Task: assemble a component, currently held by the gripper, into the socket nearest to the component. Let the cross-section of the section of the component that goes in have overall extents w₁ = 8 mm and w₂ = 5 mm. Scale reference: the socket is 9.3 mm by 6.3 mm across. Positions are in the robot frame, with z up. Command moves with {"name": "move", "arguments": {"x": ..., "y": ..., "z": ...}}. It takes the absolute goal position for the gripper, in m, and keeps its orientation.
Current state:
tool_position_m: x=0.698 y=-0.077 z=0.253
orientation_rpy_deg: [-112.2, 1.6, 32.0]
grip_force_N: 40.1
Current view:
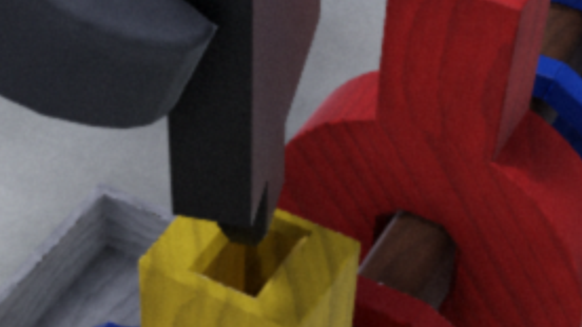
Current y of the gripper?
-0.077

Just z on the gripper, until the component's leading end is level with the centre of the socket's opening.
{"name": "move", "arguments": {"x": 0.698, "y": -0.077, "z": 0.250}}
